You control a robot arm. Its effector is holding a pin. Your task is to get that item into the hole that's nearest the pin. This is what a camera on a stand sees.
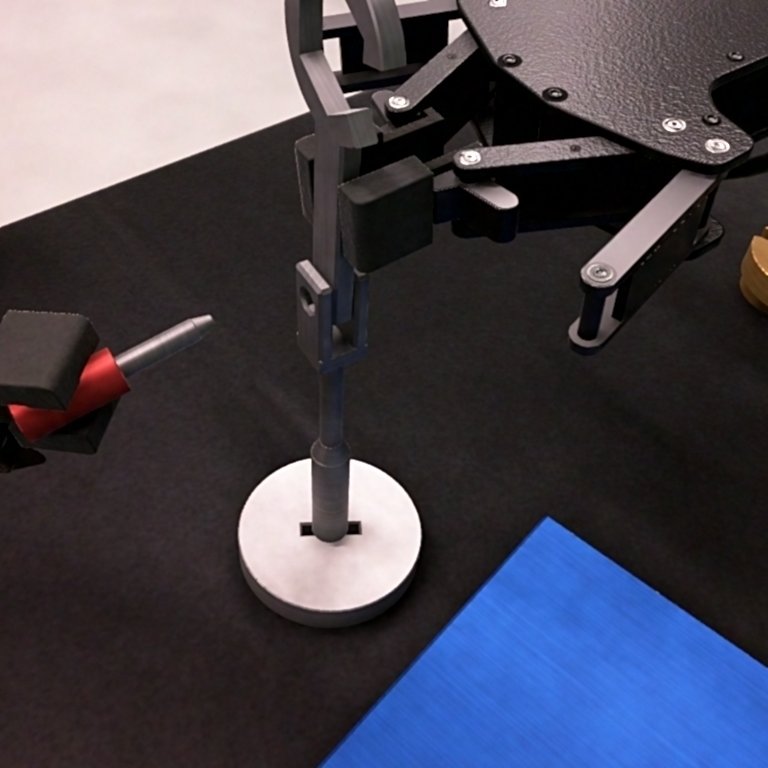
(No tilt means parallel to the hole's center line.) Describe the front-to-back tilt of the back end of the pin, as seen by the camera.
Leaning away from the camera
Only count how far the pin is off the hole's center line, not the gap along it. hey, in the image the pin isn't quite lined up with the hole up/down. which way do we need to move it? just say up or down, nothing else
down
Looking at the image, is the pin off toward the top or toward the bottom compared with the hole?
It's off toward the top of the image.
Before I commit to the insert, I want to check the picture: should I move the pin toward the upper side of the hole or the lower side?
Move it toward the lower side in the picture.
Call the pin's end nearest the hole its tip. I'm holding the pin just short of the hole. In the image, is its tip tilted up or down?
Up
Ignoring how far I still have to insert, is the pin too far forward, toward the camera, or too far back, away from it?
It's too far forward.
